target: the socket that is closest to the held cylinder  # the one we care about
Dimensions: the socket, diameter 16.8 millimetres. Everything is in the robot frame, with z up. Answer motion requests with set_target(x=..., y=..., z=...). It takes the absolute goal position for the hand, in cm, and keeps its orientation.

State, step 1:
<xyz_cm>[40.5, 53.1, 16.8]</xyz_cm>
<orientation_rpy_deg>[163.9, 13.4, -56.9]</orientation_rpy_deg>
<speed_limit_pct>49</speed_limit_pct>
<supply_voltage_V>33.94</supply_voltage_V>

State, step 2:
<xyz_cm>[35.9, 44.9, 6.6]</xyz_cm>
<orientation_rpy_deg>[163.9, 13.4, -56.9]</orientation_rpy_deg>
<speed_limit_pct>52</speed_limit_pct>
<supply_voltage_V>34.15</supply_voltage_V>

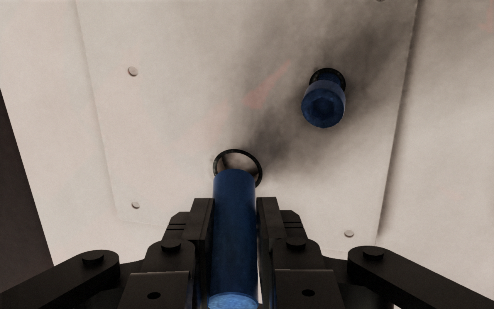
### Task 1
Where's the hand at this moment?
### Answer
[35.9, 44.9, 6.6]
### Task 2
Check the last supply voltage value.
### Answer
34.15 V
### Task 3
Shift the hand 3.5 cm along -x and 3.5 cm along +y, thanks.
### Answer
set_target(x=32.4, y=48.4, z=6.6)
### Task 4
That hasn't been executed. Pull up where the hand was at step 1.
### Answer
[40.5, 53.1, 16.8]
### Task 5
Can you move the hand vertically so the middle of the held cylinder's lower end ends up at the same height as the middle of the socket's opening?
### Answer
set_target(x=35.9, y=44.9, z=6.1)
